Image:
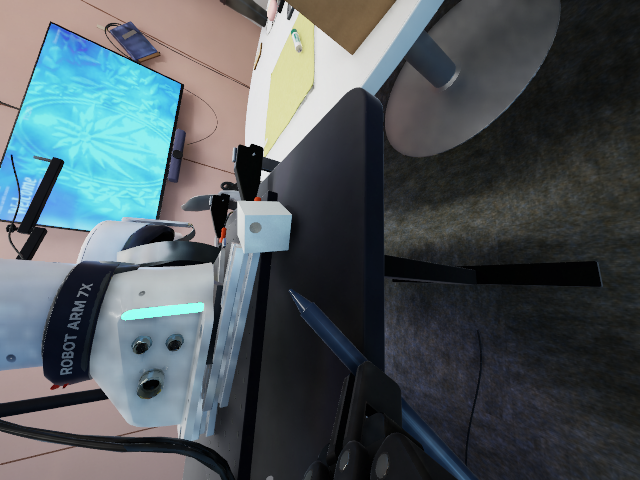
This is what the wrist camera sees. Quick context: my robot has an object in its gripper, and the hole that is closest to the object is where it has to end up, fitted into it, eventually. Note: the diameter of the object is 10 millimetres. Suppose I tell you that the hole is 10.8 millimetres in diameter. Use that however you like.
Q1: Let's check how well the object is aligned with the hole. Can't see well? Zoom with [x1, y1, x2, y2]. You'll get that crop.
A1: [210, 190, 370, 350]
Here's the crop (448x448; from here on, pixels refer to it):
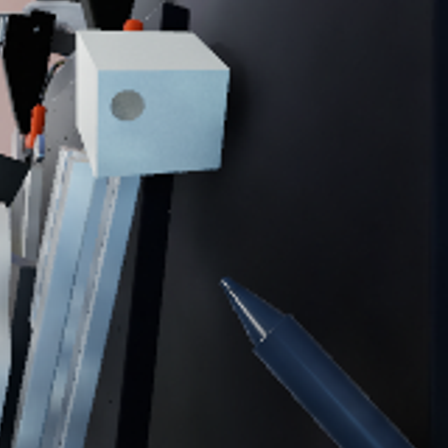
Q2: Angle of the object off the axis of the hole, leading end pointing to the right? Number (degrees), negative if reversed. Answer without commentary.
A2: -13
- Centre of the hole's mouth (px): (127, 105)
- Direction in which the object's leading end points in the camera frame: [-0.70, -0.67, 0.24]
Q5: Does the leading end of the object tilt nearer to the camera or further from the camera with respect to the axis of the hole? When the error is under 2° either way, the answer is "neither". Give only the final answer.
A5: Nearer
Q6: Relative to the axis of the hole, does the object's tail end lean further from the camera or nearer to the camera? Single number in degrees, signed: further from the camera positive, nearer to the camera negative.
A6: 37
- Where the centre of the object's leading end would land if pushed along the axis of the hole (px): (129, 106)
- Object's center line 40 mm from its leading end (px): (366, 435)
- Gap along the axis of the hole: 93.5 mm
